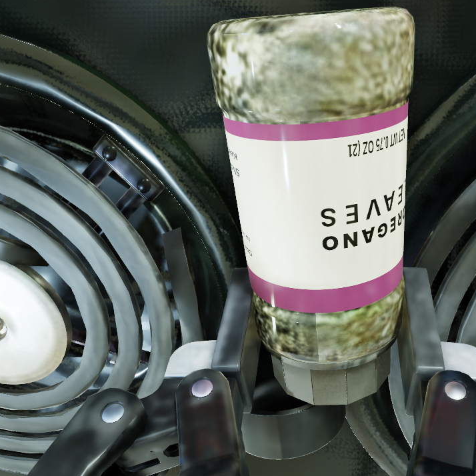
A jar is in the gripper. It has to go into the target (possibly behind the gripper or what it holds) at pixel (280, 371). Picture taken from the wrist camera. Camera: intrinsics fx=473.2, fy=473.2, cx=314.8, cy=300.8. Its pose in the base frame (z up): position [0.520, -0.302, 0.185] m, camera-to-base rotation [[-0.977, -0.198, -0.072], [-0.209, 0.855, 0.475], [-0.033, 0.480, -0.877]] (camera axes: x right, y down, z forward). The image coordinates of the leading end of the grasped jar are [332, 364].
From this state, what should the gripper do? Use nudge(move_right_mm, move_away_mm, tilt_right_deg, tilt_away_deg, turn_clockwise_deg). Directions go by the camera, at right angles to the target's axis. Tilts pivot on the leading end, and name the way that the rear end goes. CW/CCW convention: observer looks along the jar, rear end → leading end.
nudge(-17.3, 7.2, 0, 4, 0)

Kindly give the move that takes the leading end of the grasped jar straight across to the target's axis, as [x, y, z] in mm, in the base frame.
[17.3, 5.0, -5.3]

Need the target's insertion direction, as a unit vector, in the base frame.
[-0.28, 0.96, 0.00]

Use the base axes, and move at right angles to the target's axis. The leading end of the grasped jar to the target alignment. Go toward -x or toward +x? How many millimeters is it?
17.3 mm +x

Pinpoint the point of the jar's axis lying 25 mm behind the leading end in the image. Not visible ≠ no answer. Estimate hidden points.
[327, 299]

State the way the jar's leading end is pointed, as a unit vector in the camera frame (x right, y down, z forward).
[0.07, 0.84, 0.53]

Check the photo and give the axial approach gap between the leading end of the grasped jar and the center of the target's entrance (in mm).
6.1

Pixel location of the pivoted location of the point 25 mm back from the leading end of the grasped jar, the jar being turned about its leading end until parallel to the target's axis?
[327, 297]

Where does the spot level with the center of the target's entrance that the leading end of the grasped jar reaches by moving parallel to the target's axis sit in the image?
[333, 379]
